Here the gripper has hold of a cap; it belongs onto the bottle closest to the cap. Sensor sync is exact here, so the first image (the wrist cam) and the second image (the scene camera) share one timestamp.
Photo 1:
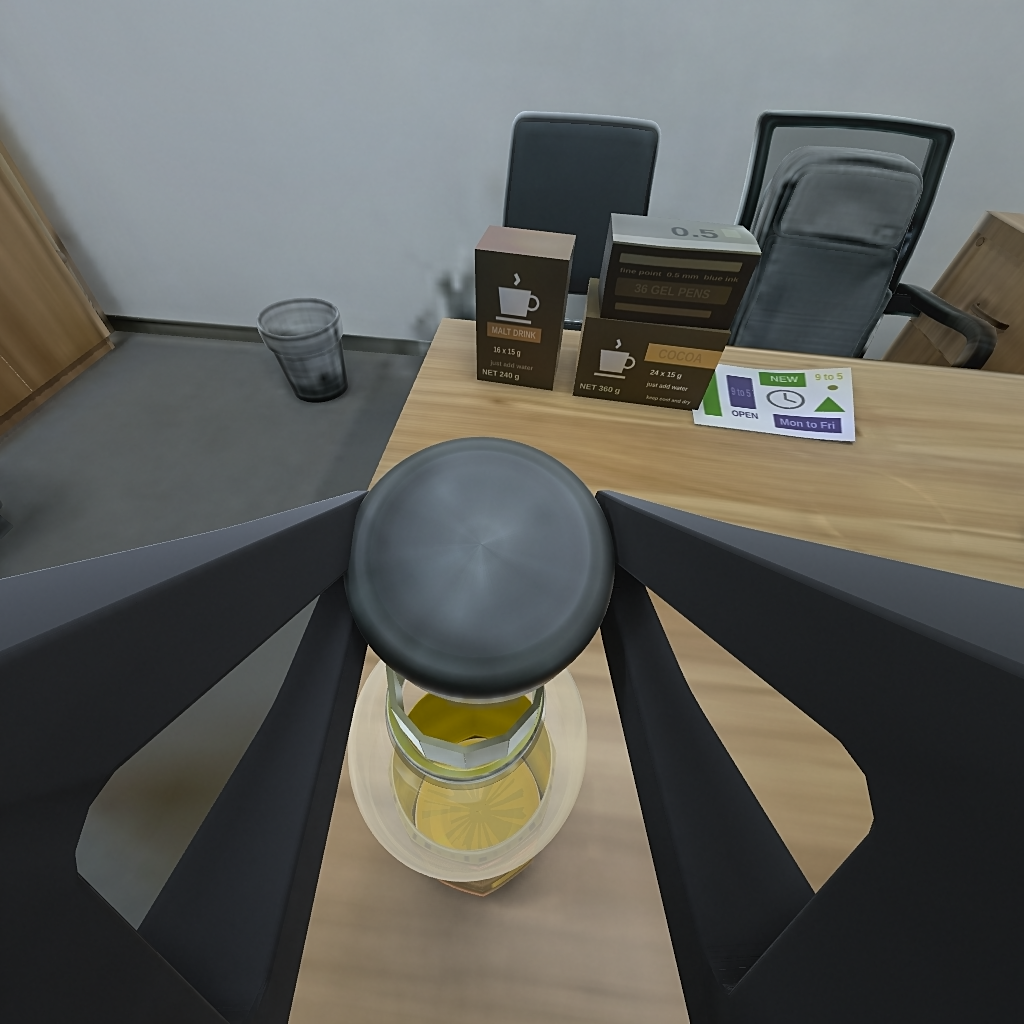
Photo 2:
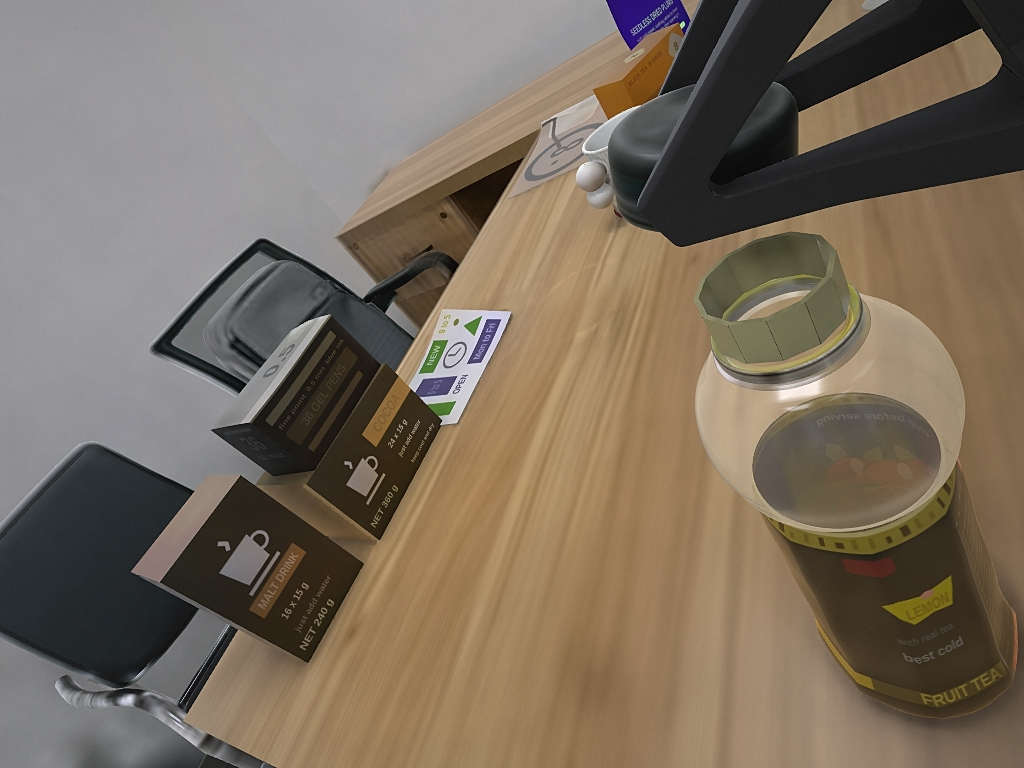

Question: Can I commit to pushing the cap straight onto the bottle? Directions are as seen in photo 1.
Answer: No. Swing the cap's back end 16° further from the camera, pivoting on its leading end. Shift the cap 3.7 mm to the left and 4.1 mm nearer to the camera. Then slide it straight on.
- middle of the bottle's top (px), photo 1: (467, 664)
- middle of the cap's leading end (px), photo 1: (482, 579)
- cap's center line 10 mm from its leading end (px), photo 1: (481, 561)
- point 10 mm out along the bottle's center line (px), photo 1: (466, 645)
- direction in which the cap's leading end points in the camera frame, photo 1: [-0.05, 0.42, 0.91]
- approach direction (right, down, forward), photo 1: [-0.04, 0.65, 0.76]
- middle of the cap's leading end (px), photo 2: (703, 186)
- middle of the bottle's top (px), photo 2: (760, 276)
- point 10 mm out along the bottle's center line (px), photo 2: (747, 247)
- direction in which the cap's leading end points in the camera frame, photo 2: [0.31, 0.70, 0.65]
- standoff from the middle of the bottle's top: 28.8 mm
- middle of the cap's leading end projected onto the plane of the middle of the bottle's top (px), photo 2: (742, 275)
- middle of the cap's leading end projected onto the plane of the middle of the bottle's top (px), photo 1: (483, 646)
